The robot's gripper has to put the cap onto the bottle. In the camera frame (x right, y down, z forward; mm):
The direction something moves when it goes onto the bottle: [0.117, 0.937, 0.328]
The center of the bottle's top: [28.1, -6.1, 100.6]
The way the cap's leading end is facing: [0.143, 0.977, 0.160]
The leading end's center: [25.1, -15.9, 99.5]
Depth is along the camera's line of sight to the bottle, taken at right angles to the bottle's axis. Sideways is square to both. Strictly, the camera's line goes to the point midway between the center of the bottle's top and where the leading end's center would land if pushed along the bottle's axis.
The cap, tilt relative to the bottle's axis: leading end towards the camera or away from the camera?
towards
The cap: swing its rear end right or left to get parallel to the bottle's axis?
right
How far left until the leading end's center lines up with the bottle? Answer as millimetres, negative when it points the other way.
-2.4
